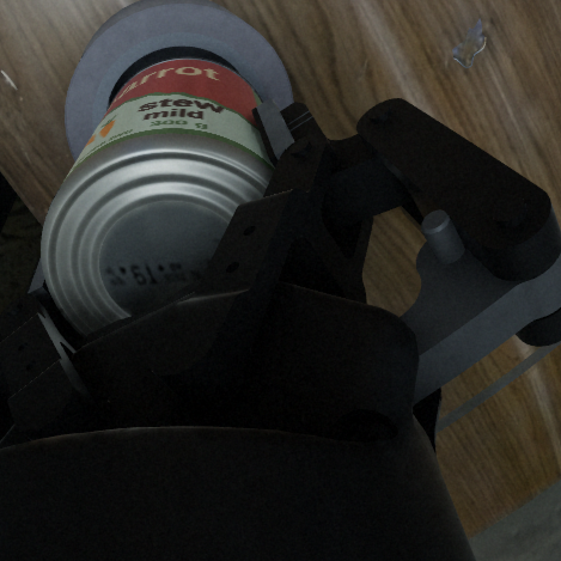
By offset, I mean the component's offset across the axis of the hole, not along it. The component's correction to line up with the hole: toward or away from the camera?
Away
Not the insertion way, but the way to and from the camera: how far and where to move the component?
2.7 mm farther from the camera
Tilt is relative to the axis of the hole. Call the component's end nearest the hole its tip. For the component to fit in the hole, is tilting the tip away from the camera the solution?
No
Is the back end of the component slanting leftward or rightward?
It slants leftward.
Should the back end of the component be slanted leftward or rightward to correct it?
It should be slanted rightward.
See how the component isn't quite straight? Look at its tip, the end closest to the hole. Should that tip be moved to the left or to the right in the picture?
Left
